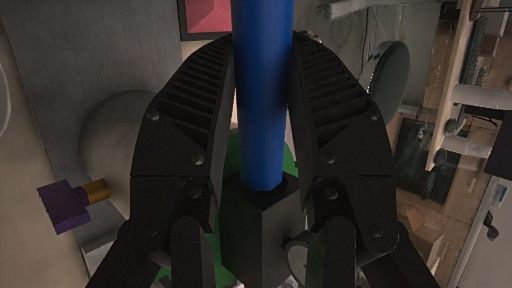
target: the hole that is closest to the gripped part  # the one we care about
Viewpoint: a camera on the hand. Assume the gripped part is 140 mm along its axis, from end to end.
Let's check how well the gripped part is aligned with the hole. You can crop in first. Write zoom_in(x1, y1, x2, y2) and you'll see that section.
zoom_in(140, 0, 380, 240)
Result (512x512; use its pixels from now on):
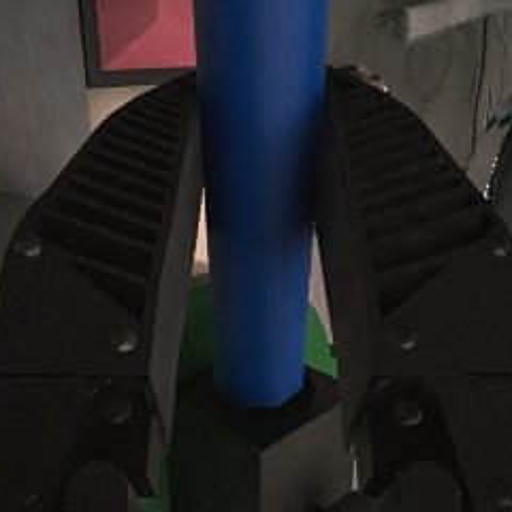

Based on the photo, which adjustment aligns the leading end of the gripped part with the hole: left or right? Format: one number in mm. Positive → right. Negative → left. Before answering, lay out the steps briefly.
Leading end at [258, 377], hole at [260, 389]
Gap along the axis ≈ 5.0 mm
Pushed straight in, it lands at [258, 394]
Its miss has a component of 1.8 px left
Scale that way ≈ 3.76 px/mm
Offset = 1.8 / 3.76 = 0.5 mm
=> 0.5

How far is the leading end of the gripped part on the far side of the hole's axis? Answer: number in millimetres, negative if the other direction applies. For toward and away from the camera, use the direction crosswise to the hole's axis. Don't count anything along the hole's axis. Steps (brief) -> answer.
Leading end at [258, 377], hole at [260, 389]
Gap along the axis ≈ 5.0 mm
Pushed straight in, it lands at [258, 394]
Its miss has a component of 5.3 px towards the camera
Scale that way ≈ 2.04 px/mm
Offset = 5.3 / 2.04 = 2.6 mm
=> -2.6

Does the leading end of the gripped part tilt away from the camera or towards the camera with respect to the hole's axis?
Away
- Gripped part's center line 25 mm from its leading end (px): [259, 303]
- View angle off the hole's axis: 58°
